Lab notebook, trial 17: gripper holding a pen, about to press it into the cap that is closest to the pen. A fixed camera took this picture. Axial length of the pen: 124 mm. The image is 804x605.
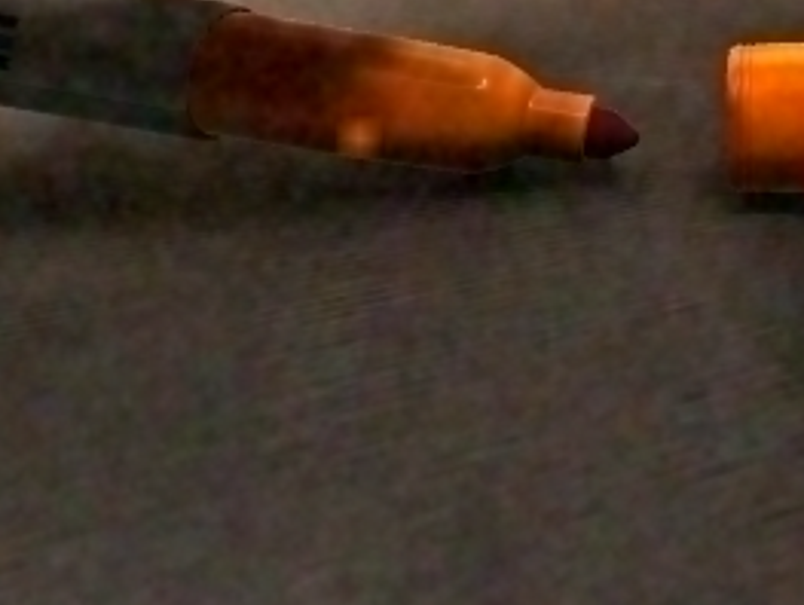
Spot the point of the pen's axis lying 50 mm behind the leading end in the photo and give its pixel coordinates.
[74, 47]

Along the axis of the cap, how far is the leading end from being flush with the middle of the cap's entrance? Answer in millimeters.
8.9 mm

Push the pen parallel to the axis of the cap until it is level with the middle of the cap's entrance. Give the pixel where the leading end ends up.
[734, 137]

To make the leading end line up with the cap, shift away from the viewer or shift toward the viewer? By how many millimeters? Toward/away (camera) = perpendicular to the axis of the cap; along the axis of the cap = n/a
Hard to tell from this view: somewhere between 10.0 mm toward and 4.0 mm away. I'd look again from closer, or from another side.

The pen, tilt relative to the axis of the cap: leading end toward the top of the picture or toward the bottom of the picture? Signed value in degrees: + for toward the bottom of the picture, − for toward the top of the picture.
10.1

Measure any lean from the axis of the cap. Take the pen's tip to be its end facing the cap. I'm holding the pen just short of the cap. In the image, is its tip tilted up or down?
Down

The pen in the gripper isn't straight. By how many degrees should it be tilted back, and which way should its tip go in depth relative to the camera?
4.8°, tip toward the camera

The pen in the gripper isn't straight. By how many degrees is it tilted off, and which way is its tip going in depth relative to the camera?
4.8°, tip away from the camera

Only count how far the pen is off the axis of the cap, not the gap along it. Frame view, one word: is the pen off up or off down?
down
